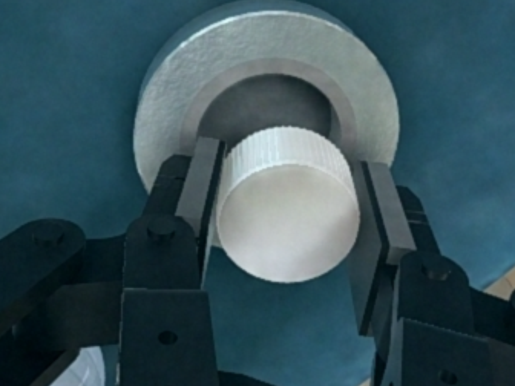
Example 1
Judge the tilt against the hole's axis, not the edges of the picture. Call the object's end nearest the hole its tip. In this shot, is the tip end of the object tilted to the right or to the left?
It's tilted to the right.

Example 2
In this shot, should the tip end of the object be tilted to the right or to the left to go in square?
It should be tilted to the left.

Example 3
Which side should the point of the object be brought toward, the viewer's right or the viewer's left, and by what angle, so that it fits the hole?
The viewer's left, 6°

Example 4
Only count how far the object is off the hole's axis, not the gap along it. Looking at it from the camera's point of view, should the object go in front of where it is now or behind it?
front
